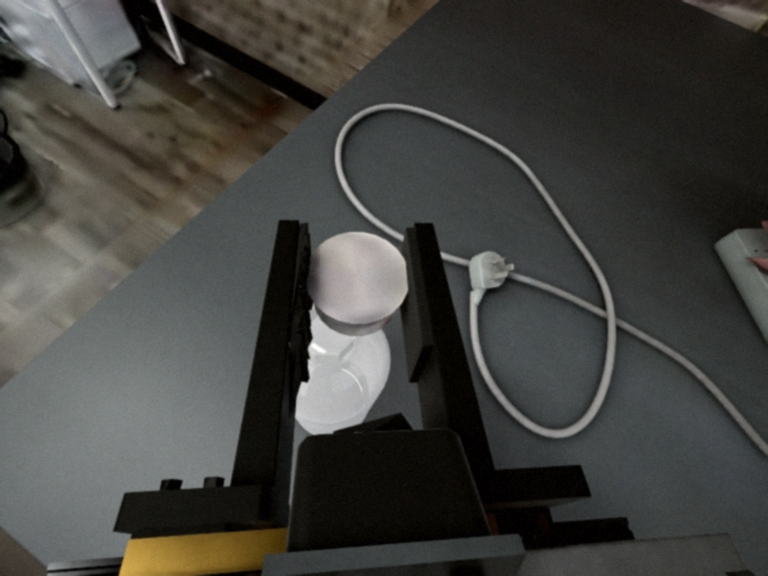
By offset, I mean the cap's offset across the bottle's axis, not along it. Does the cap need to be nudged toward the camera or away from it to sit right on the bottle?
Toward it

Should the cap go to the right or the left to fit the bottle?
It should go to the left.

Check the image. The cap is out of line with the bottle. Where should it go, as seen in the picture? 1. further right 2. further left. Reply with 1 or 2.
2
